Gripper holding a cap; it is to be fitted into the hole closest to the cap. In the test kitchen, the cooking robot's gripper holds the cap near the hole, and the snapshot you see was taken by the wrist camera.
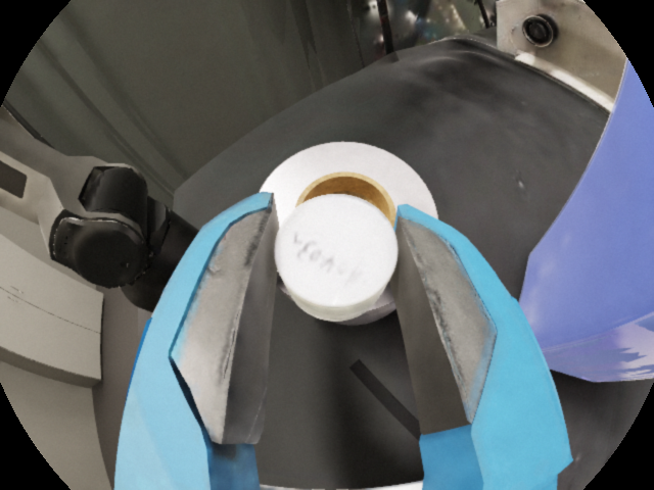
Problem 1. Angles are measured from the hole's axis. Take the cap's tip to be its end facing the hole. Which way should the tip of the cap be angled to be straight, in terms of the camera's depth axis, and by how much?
Away from the camera, 6.1°
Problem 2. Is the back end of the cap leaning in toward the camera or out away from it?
away
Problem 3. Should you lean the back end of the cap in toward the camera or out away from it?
toward
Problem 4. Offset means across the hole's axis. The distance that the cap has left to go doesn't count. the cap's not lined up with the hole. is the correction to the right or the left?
to the right
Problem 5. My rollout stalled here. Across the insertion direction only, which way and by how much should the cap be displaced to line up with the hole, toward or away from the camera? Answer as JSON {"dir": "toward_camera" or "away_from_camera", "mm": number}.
{"dir": "away_from_camera", "mm": 27}
